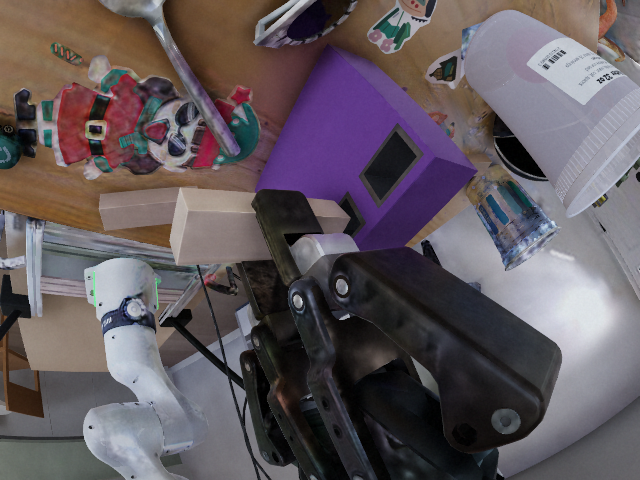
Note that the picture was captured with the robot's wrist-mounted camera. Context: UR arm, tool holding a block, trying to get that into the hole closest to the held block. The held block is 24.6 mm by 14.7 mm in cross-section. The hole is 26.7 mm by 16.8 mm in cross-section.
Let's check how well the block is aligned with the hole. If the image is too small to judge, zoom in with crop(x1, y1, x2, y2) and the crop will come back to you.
crop(110, 50, 440, 380)
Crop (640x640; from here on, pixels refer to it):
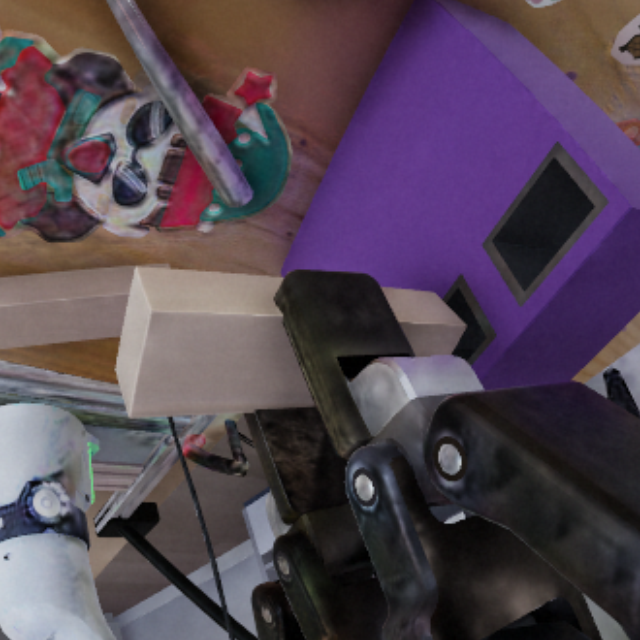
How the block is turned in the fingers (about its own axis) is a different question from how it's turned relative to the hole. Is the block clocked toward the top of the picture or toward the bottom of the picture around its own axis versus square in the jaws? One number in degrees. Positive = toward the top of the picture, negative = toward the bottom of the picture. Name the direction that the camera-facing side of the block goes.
15
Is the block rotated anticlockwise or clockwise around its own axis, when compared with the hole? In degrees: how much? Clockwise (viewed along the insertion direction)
Anticlockwise, 14 degrees
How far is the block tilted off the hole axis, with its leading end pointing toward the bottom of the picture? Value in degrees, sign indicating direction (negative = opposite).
1
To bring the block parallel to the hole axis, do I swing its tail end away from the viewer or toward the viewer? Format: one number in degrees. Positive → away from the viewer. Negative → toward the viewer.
6
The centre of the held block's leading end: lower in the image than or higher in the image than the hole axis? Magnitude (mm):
Lower, 0.8 mm
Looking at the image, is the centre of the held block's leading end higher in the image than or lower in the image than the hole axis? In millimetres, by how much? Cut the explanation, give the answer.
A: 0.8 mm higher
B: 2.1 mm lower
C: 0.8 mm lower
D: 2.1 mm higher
C
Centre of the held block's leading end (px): (429, 347)
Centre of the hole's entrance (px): (446, 344)
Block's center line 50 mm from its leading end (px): (248, 344)
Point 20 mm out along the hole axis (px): (381, 345)
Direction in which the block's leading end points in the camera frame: [0.76, -0.01, 0.66]
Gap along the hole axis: 6.9 mm
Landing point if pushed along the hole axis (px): (450, 347)
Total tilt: 6 degrees
